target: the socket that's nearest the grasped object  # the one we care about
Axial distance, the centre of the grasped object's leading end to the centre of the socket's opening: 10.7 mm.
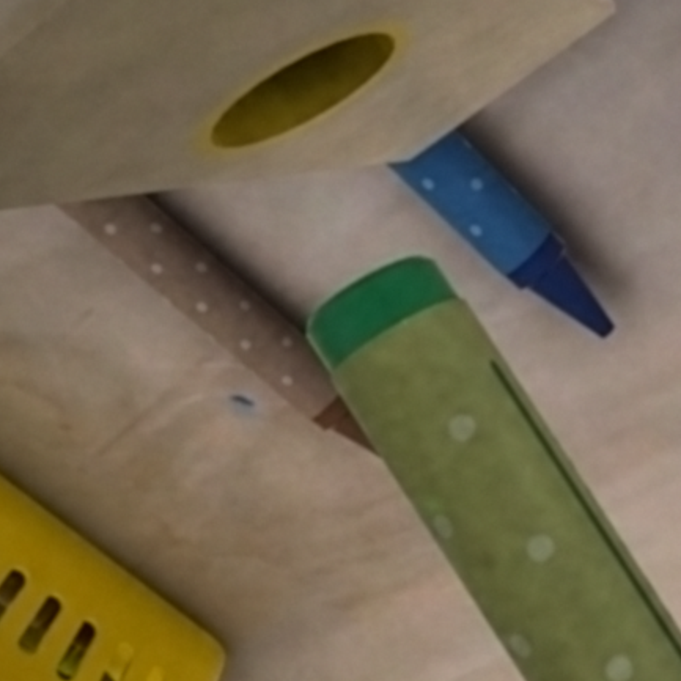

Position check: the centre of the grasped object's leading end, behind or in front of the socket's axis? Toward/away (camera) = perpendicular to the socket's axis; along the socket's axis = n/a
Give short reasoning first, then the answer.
Leading end at x=368, y=292, socket at x=305, y=91
Gap along the axis ≈ 10.7 mm
Pushed straight in, it lands at x=250, y=117
Its miss has a component of 5.0 px toward the viewer
Scale that way ≈ 5.59 px/mm
Offset = 5.0 / 5.59 = 0.9 mm
Answer: In front
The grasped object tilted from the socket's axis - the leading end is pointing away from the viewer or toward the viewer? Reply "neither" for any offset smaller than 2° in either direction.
Away
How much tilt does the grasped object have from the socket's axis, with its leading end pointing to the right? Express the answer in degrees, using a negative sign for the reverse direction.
1
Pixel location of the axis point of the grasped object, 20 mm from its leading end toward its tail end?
x=577, y=613
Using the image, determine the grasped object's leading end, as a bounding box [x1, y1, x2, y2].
[302, 251, 432, 332]
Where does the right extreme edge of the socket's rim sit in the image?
x=395, y=41
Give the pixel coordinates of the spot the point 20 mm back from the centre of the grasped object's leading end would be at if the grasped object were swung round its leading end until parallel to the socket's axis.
x=579, y=603
